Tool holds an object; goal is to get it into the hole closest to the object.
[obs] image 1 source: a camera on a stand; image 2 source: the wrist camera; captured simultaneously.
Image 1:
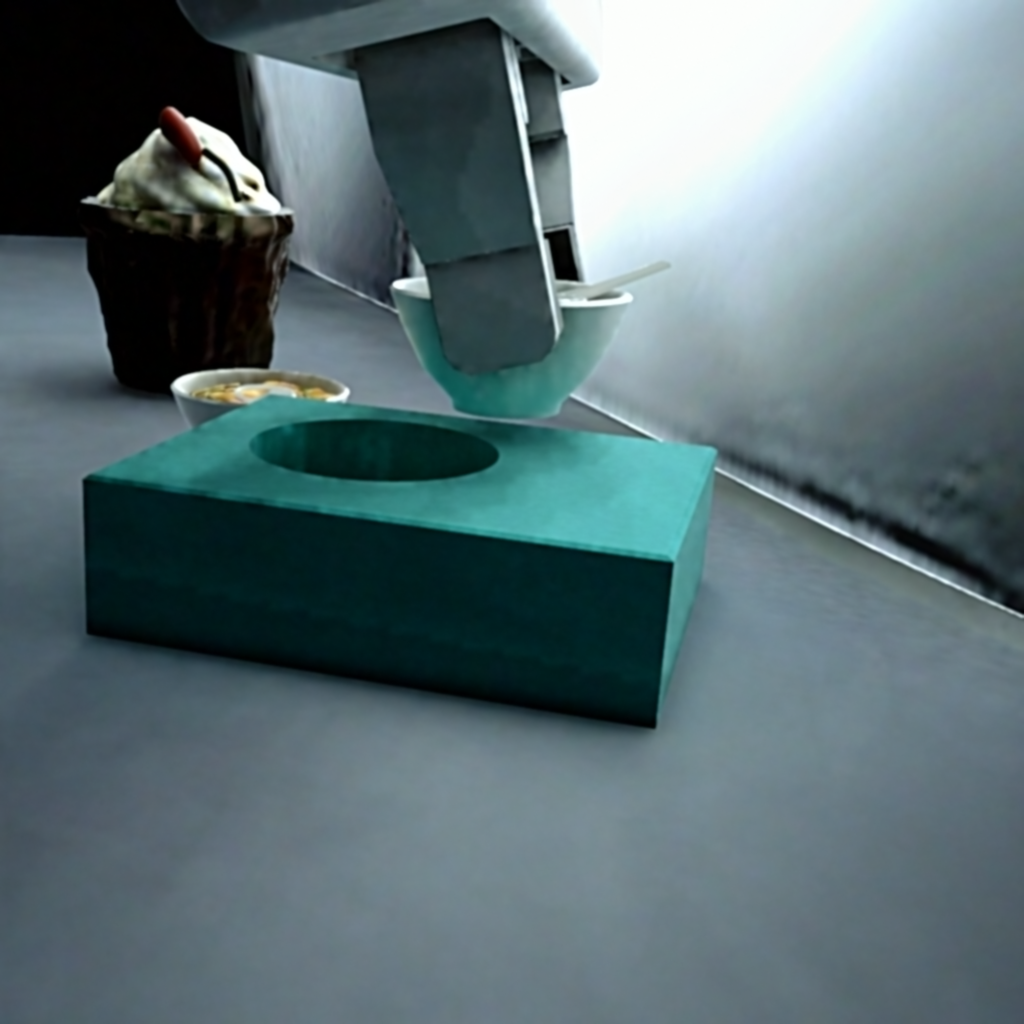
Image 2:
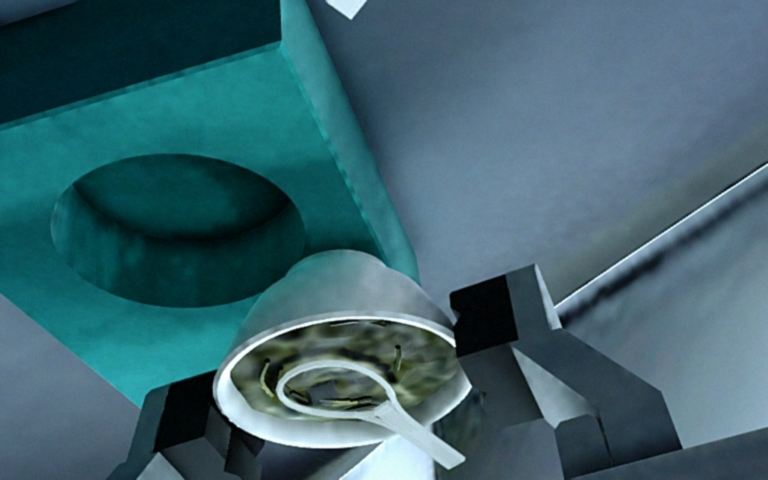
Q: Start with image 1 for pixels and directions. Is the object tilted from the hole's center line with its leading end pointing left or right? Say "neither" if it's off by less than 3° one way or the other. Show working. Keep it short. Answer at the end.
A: Leading end at (506, 408)
10 mm back along its center line: (508, 354)
If it were straight, that would be at (509, 354)
The difference has a component of 1.4 px left
At about 5.54 px/mm, that's 1.4 / 5.54 = 0.3 mm
Its rear end leans asin(0.3 / 10) = 2° that way, so its leading end points right
Final answer: neither
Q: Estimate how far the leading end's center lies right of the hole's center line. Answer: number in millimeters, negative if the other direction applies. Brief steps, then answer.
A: Leading end at (506, 408), hole at (375, 447)
Gap along the axis ≈ 4.5 mm
Pushed straight in, it lands at (504, 432)
Its miss has a component of 127.6 px right
Scale that way ≈ 5.66 px/mm
Offset = 127.6 / 5.66 = 22.5 mm
Final answer: +22.5
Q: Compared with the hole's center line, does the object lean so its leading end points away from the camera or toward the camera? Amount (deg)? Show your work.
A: Leading end at (506, 408)
10 mm back along its center line: (508, 354)
If it were straight, that would be at (509, 354)
The difference has a component of 0.2 px away from the camera
At about 0.99 px/mm, that's 0.2 / 0.99 = 0.2 mm
Its rear end leans asin(0.2 / 10) = 1° that way, so its leading end points toward the camera
Final answer: toward, 1°
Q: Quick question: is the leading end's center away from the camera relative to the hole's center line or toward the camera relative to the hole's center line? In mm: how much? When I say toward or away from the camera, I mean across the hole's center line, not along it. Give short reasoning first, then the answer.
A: Image 1: leading end at (506, 408), hole at (375, 447)
Image 2: leading end at (337, 283), hole at (181, 239)
Let g be the gap along the axis, d the offset away from image 1's camera, and s the offset to the right in image 1
s ≈ 22.5 mm
In image 1 it looks 8.2 mm out along the axis: 0.97 g + 0.25 d - 0.01 s = 8.2
In image 2 it looks 27.7 mm across the axis (right is positive): 0.71 d + 0.7 s = 27.7
Solving: g = 4.3 mm, d = 16.8 mm
Final answer: away, 16.8 mm
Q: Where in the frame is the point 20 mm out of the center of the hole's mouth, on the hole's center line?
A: (380, 330)
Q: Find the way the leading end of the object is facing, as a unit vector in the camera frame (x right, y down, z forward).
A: [-0.04, 0.96, 0.27]
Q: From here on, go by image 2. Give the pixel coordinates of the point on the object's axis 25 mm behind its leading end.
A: (348, 407)
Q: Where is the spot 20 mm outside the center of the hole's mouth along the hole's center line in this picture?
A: (175, 339)
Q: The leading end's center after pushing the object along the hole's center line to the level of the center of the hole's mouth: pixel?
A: (335, 263)
